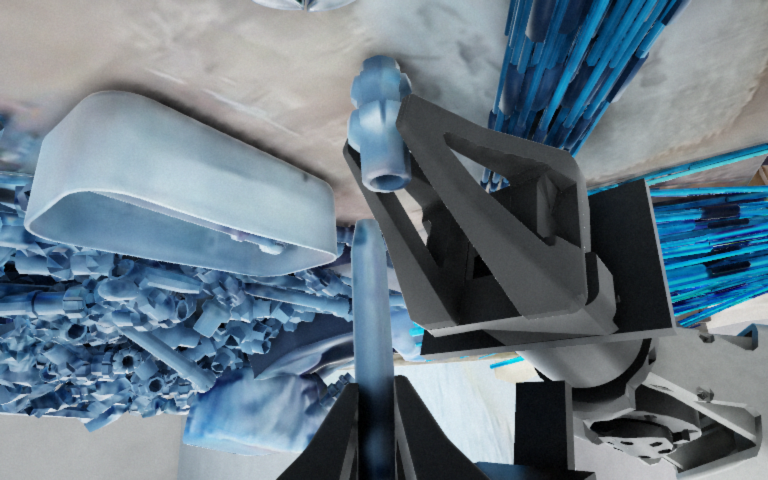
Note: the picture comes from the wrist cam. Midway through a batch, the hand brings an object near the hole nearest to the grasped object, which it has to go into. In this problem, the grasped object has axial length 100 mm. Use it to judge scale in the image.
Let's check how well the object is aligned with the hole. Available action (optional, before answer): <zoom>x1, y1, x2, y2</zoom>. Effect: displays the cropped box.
<zoom>230, 170, 440, 380</zoom>
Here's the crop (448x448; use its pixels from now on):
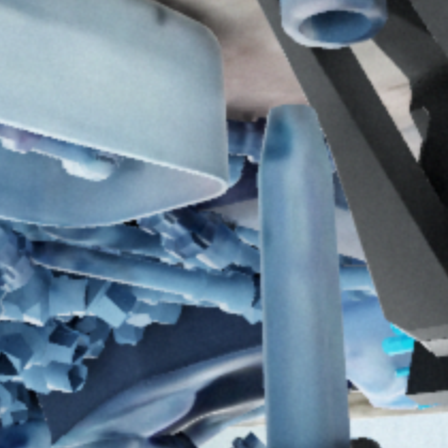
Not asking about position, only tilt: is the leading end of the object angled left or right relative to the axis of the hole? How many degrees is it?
0°
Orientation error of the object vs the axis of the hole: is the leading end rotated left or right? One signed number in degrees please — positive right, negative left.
0
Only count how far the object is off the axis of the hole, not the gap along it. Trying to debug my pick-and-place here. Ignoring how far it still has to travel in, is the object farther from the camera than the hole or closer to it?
Farther
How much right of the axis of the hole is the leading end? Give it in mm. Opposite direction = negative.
-7.1
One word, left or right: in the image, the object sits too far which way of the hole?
left
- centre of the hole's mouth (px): (335, 26)
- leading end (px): (291, 112)
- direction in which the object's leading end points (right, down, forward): [-0.06, -0.94, 0.32]
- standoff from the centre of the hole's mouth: 11.7 mm
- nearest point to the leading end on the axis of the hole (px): (341, 102)
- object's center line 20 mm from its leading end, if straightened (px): (299, 251)
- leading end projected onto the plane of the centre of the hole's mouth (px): (287, 37)
